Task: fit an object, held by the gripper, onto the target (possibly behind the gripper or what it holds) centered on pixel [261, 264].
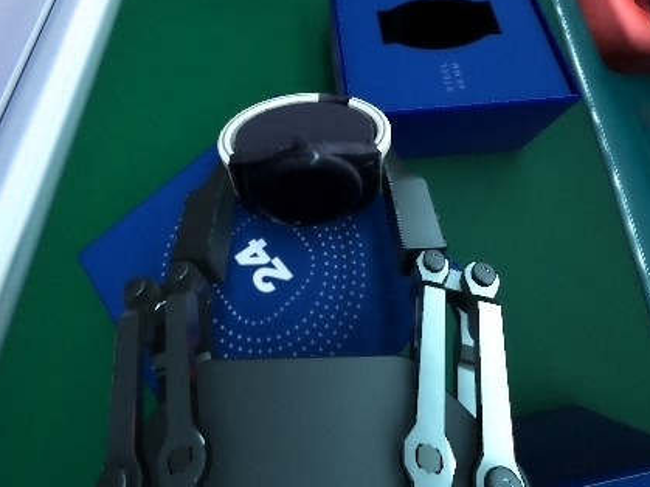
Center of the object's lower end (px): (310,221)
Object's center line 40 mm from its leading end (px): (301,155)
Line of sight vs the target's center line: 11.3°
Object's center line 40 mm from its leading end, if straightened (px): (304,197)
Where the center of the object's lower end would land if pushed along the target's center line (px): (312,226)
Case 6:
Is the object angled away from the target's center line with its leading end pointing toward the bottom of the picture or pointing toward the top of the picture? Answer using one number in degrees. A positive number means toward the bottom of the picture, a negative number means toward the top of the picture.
24.3
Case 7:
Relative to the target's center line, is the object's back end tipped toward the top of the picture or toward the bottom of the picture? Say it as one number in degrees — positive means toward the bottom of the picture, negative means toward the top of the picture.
-24.3
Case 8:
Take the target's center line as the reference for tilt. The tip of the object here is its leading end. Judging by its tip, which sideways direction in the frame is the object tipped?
Right
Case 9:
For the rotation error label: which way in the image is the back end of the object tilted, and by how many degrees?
Left, 1.8°
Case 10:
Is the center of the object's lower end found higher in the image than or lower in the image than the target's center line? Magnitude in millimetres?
Higher, 16.0 mm
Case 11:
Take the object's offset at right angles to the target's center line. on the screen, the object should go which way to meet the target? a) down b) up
a
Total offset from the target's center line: 27.9 mm
